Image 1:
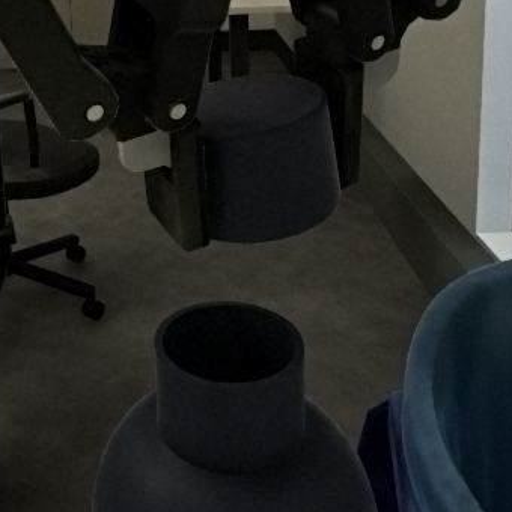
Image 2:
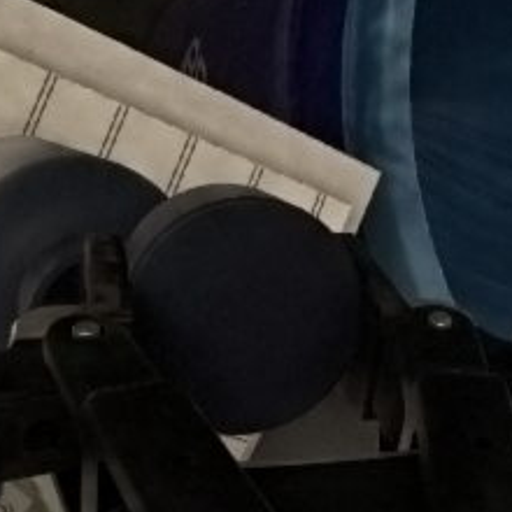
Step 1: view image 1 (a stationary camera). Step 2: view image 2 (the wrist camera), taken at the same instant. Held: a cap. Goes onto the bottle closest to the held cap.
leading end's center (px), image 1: [258, 201]
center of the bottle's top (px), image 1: [227, 340]
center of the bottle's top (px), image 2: [106, 324]
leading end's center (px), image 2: [220, 287]
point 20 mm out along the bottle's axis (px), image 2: [125, 348]
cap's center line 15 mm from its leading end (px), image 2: [232, 304]
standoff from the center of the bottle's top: 27.4 mm
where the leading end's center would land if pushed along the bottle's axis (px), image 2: [182, 263]
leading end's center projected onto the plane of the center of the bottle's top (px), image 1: [259, 297]
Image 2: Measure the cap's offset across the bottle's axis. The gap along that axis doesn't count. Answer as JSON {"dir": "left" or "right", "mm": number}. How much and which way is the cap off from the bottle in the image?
{"dir": "right", "mm": 17.6}
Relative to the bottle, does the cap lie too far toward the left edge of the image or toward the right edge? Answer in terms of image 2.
It lies too far toward the right edge.
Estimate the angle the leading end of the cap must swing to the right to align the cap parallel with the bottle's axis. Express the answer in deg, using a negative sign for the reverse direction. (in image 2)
-9.7
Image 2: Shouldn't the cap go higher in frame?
No
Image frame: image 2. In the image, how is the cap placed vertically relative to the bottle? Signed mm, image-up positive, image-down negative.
+13.5 mm
